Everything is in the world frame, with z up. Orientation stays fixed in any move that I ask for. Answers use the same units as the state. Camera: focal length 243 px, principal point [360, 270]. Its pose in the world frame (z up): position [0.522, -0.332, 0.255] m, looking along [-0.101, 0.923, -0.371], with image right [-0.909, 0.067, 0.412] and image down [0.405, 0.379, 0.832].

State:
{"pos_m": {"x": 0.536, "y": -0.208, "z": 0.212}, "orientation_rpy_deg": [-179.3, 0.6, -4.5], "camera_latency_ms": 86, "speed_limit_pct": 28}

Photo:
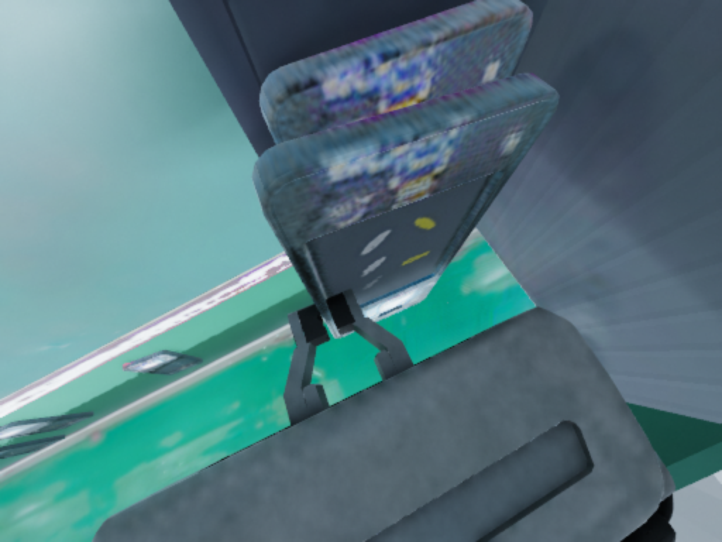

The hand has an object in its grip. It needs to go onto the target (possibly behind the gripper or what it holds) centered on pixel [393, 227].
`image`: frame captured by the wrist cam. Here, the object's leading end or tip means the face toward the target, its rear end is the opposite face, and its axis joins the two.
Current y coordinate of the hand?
-0.208 m
